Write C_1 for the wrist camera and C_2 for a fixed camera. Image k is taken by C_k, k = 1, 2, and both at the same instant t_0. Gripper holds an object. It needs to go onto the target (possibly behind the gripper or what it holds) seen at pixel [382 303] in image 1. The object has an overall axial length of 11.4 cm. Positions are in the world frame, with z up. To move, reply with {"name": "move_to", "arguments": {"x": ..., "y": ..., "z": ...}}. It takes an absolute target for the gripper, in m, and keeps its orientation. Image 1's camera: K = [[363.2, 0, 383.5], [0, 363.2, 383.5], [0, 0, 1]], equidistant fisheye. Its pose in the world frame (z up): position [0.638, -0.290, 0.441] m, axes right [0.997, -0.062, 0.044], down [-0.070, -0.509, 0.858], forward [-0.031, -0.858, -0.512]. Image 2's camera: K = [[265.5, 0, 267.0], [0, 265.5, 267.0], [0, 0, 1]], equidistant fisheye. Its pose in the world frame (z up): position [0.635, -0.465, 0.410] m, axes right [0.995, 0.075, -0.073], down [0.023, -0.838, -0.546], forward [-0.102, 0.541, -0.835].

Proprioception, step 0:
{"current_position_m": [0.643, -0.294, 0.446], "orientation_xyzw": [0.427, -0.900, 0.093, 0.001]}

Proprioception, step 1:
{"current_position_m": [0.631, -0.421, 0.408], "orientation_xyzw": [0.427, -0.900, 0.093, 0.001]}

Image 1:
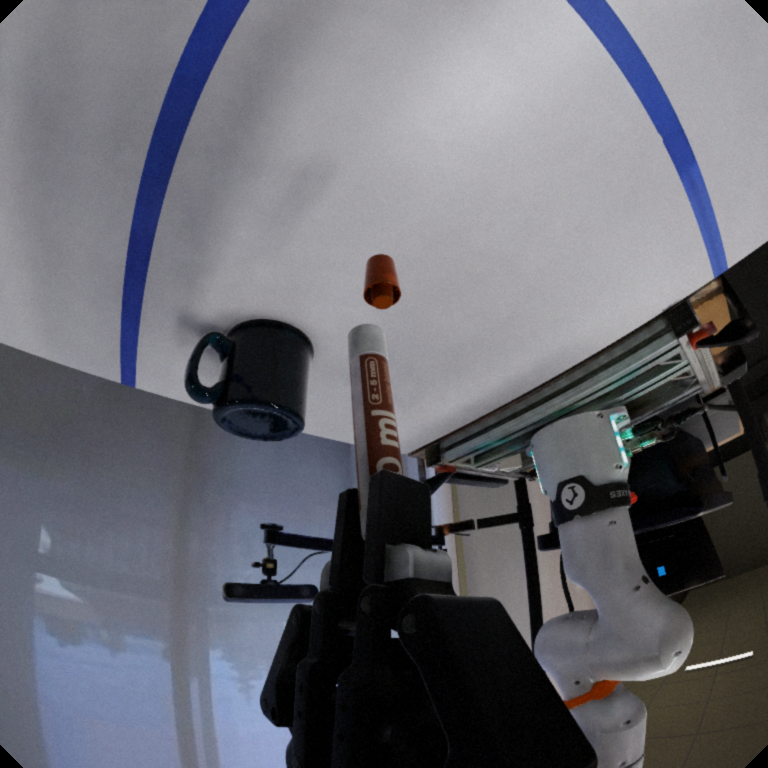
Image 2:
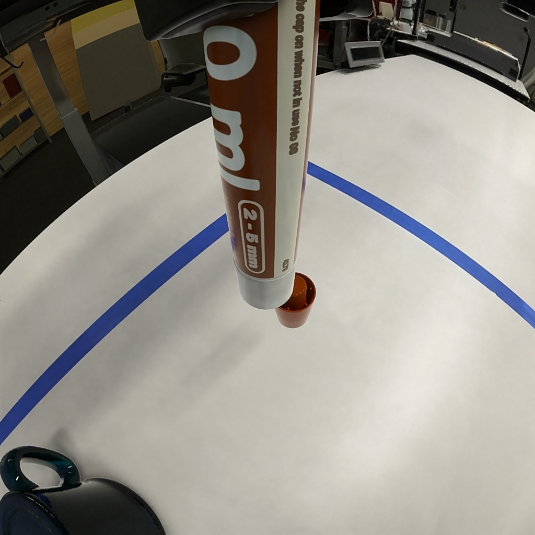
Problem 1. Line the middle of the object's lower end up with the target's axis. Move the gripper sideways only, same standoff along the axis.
{"name": "move_to", "arguments": {"x": 0.640, "y": -0.413, "z": 0.408}}
